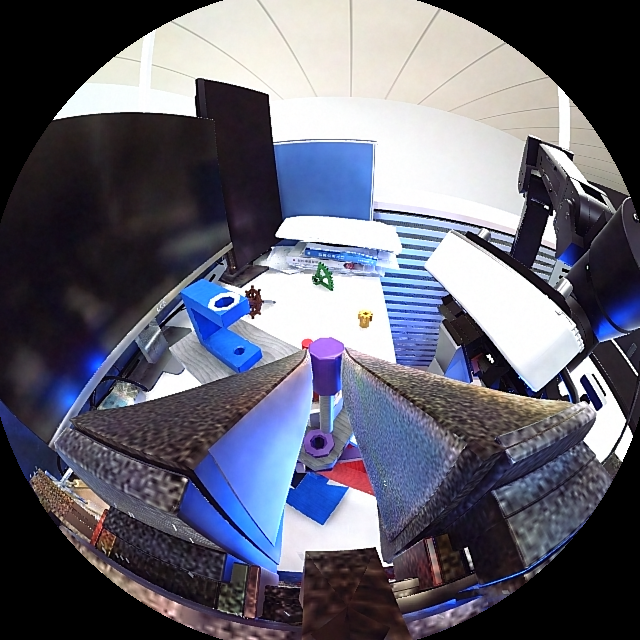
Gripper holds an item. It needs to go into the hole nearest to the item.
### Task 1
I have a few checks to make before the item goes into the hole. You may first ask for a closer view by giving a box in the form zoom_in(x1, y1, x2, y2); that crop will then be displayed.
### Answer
zoom_in(280, 370, 380, 470)
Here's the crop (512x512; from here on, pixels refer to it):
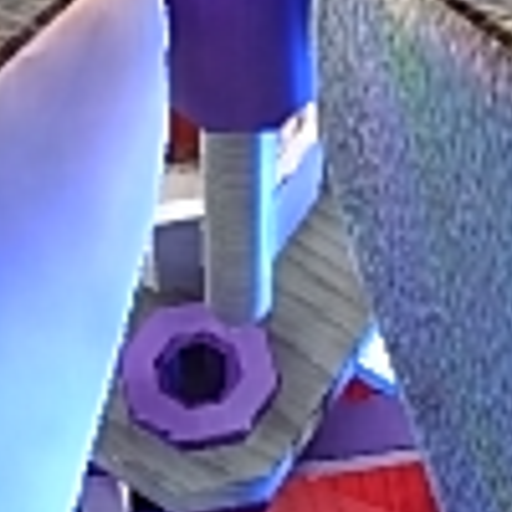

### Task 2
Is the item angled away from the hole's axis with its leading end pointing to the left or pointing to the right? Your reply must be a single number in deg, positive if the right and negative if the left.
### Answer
0

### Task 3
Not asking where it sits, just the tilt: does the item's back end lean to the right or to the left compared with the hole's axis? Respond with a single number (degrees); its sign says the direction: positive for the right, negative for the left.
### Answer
0

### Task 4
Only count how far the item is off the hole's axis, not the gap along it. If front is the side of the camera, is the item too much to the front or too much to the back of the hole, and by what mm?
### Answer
Too much to the back, 2.9 mm.

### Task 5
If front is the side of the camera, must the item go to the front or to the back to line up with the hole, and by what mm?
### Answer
To the front, 2.9 mm.

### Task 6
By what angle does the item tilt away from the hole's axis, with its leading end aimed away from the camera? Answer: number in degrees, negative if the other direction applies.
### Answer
-5

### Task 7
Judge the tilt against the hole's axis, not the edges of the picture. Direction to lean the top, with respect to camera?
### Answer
Toward the camera.
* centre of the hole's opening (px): (198, 368)
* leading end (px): (237, 314)
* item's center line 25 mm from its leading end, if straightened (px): (240, 206)
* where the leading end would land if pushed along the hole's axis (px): (236, 347)
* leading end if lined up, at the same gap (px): (197, 337)
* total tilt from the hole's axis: 5°
